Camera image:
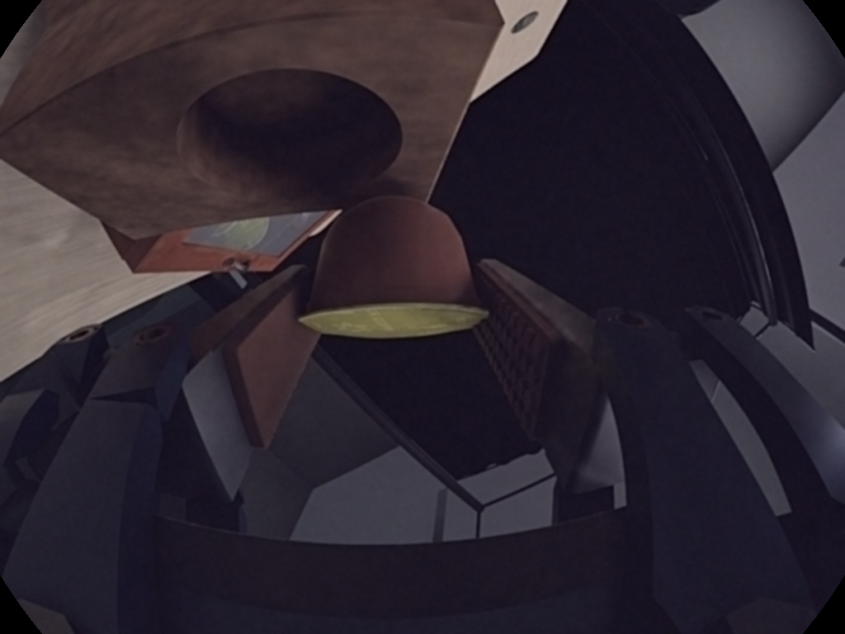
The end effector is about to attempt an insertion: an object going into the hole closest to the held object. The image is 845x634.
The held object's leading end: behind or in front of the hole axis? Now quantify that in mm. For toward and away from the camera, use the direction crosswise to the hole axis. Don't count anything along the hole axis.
31.4 mm behind

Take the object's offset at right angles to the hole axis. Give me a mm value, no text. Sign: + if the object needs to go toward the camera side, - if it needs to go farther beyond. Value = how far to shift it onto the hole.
31.4

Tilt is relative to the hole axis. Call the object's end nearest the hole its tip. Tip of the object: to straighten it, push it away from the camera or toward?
Toward

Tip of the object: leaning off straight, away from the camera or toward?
Away

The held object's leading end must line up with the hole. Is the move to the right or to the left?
left

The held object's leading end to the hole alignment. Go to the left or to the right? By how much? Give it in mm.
25.5 mm left

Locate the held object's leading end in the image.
(391, 211)

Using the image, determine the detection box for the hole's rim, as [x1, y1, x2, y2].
[176, 68, 402, 200]

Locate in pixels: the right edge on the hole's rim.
(401, 146)

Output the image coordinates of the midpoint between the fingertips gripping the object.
(394, 296)

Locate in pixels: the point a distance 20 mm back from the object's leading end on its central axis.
(392, 275)

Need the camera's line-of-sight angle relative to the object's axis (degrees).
63

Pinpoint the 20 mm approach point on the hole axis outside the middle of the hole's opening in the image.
(284, 237)

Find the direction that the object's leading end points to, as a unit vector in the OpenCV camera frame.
[-0.04, -0.99, 0.15]

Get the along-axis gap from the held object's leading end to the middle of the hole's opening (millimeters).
2.0

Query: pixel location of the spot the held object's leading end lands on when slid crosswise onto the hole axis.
(287, 159)

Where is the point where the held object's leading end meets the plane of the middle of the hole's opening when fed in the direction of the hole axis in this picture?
(391, 205)

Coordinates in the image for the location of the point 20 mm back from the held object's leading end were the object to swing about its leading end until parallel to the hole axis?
(397, 275)
